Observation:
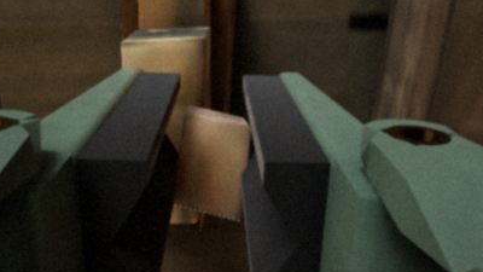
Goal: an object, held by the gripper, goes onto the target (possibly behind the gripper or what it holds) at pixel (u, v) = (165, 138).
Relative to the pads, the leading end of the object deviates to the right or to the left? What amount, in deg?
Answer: 0°
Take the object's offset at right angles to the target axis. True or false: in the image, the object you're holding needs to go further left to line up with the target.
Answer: True
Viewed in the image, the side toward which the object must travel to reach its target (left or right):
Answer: Left
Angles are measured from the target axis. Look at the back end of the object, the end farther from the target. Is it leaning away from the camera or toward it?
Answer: Toward it
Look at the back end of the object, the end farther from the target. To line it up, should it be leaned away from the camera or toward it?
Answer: Away
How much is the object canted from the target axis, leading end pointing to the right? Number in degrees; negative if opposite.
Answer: 0
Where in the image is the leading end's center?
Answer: (212, 155)
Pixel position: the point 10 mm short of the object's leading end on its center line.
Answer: (212, 164)
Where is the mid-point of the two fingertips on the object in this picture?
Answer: (211, 126)
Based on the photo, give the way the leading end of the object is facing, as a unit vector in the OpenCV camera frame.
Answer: [-0.07, -0.15, 0.99]
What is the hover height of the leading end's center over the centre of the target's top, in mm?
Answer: 4.3
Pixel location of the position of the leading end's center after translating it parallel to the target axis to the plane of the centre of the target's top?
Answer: (214, 147)
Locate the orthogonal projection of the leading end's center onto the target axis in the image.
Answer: (162, 145)
